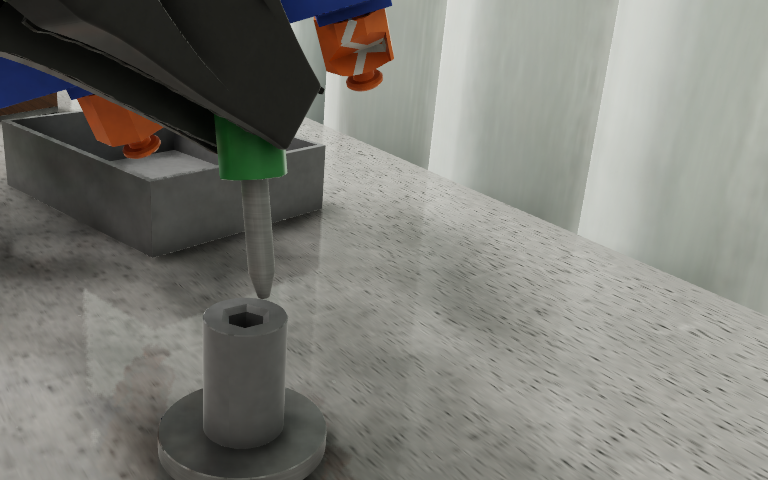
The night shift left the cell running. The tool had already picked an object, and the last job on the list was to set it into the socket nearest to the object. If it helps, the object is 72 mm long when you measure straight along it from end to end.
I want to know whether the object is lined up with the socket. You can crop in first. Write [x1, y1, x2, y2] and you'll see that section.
[190, 140, 400, 350]
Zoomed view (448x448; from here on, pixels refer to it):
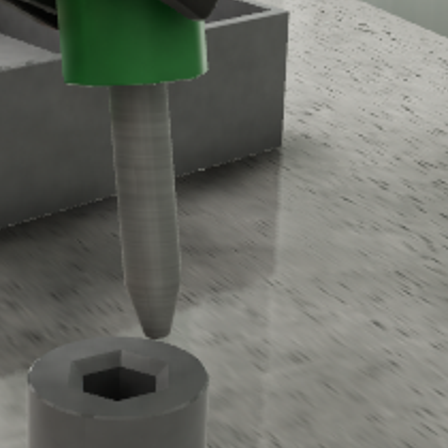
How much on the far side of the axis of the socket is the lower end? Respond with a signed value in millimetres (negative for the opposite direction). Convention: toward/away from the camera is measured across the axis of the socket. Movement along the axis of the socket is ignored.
2.3
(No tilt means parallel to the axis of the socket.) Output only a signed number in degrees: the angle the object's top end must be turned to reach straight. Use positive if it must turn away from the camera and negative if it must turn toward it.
-11.4
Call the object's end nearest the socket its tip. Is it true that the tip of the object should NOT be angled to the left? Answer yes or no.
no
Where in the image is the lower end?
(157, 336)
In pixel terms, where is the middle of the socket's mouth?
(118, 374)
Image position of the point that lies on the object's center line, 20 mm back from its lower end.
(144, 176)
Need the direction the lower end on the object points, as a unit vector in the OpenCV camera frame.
[0.05, 0.98, 0.19]
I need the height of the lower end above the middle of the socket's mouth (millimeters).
4.2 mm
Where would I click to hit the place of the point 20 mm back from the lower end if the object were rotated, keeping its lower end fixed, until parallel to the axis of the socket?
(162, 185)
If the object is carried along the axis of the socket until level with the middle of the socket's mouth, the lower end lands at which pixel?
(156, 366)
